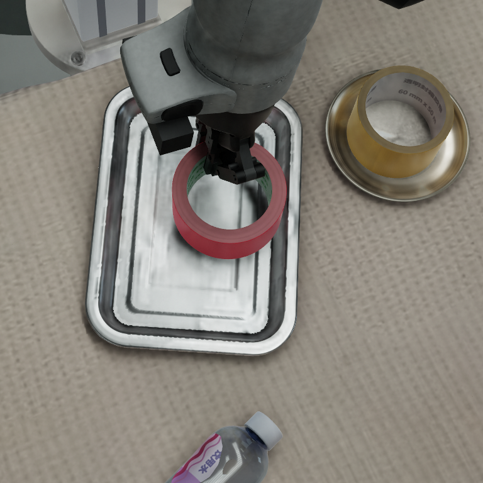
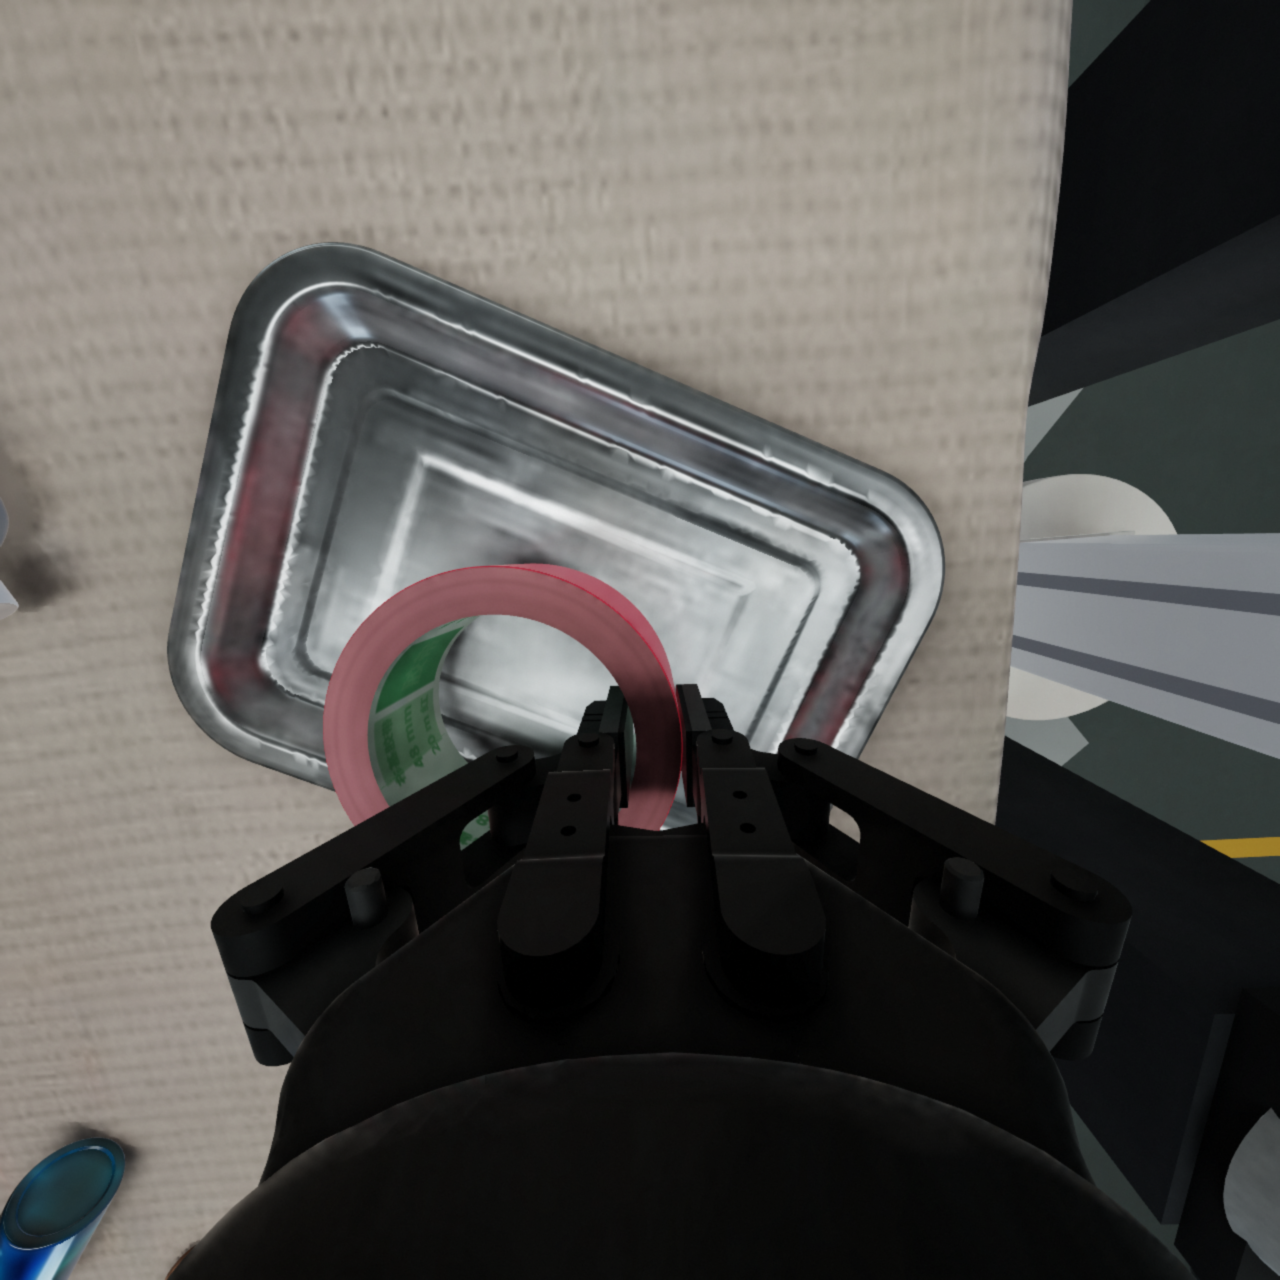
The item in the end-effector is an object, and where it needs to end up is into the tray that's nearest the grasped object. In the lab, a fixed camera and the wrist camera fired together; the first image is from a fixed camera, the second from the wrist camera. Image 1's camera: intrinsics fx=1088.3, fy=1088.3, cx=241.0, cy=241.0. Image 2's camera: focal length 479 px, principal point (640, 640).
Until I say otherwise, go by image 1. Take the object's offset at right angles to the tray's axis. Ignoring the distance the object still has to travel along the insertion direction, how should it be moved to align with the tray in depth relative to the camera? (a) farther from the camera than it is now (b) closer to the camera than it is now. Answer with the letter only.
b

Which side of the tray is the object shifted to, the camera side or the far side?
The far side, 9 mm.

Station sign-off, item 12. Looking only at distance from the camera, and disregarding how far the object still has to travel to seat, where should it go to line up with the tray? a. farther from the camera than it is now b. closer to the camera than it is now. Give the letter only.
b

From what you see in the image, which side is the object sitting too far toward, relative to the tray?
The right

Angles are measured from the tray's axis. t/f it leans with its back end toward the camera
true

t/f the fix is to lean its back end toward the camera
false

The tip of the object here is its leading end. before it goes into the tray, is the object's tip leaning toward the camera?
no
